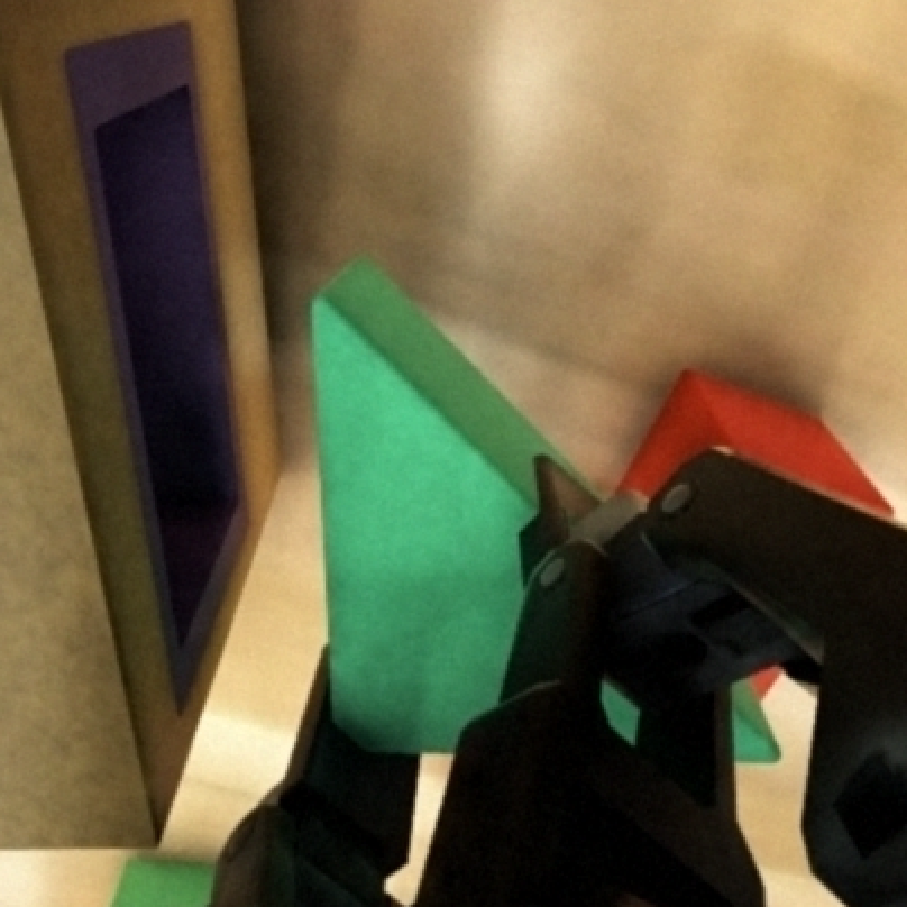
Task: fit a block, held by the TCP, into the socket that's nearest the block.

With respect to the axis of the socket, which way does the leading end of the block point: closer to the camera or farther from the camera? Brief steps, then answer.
If it were straight, the block would be seen about 83° from end-on
It's seen about 80° from end-on
Its rear end leans 83 - 80 = 3° closer to the camera, so its leading end points farther from the camera
Answer: Farther
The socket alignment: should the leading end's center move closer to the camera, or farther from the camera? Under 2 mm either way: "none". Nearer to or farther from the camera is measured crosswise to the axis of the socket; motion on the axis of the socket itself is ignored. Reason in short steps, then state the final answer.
Leading end at (343, 489), socket at (184, 362)
Gap along the axis ≈ 22.2 mm
Pushed straight in, it lands at (211, 490)
Its miss has a component of 28.9 px farther from the camera
Scale that way ≈ 1.81 px/mm
Offset = 28.9 / 1.81 = 16.0 mm
Answer: Closer
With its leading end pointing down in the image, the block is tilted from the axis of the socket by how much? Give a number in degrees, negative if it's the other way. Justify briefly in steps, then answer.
Leading end at (343, 489)
50 mm back along its center line: (642, 493)
If it were straight, that would be at (639, 487)
The difference has a component of 4.5 px down in the image
At about 6.01 px/mm, that's 4.5 / 6.01 = 0.7 mm
Its rear end leans asin(0.7 / 50) = 1° that way, so its leading end points up in the image
Answer: -1
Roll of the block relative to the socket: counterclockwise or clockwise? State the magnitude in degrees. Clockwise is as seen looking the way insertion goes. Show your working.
Across its leading end, its midline runs from (333, 272) to (352, 679)
Matched to the socket, that would run from (326, 282) to (357, 658)
So it's rolled about 9° clockwise
Answer: 9° clockwise
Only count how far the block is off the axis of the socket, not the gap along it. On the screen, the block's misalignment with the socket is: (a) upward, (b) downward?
(b) downward
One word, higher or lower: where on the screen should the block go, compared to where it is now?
higher
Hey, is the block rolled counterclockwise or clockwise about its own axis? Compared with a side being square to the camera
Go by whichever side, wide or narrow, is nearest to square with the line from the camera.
Counterclockwise
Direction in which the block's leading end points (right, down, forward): [-1.00, -0.01, 0.05]
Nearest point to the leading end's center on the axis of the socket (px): (331, 362)
